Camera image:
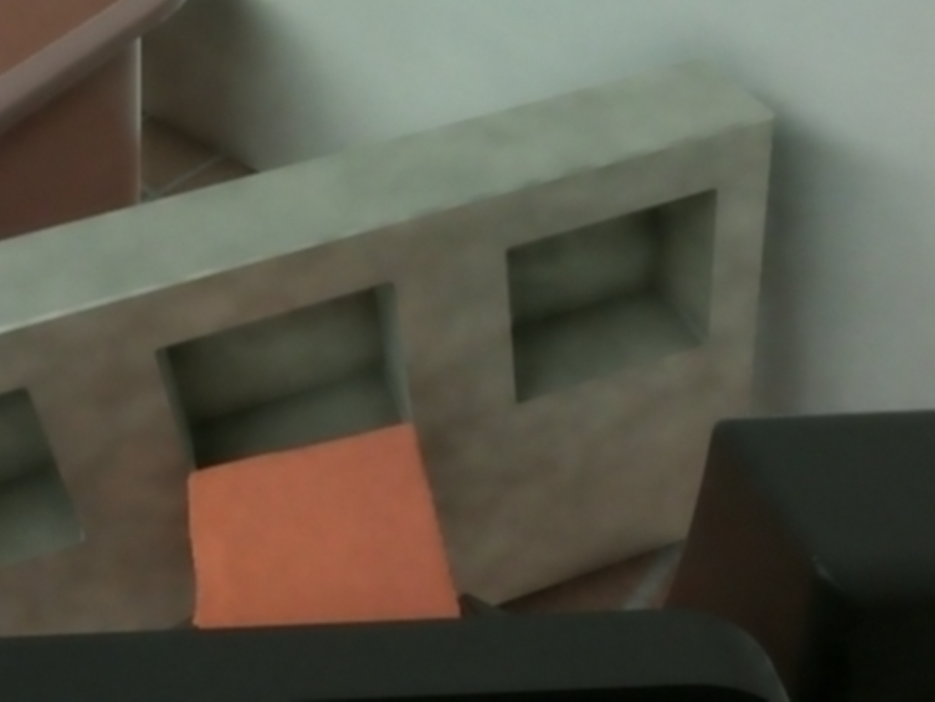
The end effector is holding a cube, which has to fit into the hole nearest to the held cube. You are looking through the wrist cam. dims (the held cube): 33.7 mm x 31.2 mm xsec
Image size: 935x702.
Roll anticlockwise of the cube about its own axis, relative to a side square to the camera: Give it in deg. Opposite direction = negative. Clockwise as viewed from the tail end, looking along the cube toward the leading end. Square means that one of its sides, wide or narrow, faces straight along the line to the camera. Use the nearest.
3
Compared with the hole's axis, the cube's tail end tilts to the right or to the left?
left
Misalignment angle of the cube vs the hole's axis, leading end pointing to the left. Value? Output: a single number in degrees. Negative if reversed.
-6
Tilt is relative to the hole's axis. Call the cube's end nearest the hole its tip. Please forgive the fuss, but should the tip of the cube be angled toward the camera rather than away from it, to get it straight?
No
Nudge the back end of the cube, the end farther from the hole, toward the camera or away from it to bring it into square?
Toward the camera
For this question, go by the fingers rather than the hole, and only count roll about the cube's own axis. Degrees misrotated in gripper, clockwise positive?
-5°
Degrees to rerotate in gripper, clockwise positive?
+5°
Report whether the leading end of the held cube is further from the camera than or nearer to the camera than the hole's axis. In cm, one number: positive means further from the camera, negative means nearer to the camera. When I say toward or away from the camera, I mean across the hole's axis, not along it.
1.72
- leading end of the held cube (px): (314, 496)
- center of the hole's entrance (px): (293, 396)
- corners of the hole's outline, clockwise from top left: (152, 349), (393, 280), (415, 436), (199, 504)
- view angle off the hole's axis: 47°
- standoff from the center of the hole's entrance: 0.46 cm
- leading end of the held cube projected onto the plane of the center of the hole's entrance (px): (308, 473)
